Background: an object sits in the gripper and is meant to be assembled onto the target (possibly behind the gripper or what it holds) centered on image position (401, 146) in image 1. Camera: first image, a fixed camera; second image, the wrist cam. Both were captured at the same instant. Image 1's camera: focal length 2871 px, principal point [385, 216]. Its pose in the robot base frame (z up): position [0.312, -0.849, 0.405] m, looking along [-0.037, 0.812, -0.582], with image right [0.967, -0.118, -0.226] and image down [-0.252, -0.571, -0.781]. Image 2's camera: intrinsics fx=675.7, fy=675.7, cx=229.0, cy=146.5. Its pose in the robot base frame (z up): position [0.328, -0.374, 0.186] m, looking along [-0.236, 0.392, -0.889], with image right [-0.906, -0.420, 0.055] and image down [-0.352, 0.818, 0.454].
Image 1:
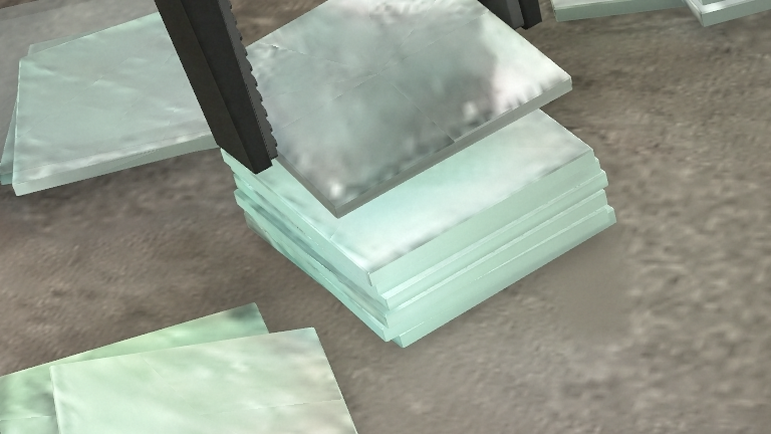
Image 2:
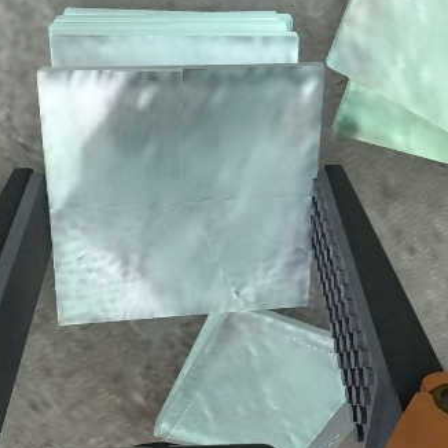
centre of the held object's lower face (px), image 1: [380, 84]
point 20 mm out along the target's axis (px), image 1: [382, 77]
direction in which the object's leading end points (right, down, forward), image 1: [0.17, 0.75, 0.64]
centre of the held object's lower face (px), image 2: [183, 198]
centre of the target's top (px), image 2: [180, 162]
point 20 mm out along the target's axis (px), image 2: [179, 201]
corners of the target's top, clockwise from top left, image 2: [48, 35], [305, 35], [288, 266], [73, 270]
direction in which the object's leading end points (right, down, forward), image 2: [-0.04, -0.38, 0.92]
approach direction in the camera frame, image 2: [-0.05, -0.45, 0.89]
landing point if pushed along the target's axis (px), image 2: [183, 162]
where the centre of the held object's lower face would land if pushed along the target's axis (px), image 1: [398, 148]
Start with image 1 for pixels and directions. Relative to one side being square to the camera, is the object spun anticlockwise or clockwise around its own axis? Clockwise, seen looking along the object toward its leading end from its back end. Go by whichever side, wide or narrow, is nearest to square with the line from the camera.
anticlockwise
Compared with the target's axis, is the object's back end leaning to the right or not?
yes
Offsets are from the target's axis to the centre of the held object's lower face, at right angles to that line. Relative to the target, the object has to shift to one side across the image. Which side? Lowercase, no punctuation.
right
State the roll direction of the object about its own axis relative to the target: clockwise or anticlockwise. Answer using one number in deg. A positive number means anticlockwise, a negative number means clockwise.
0
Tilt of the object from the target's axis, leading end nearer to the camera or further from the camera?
further
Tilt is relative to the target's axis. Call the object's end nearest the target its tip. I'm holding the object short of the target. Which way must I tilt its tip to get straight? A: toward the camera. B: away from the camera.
A
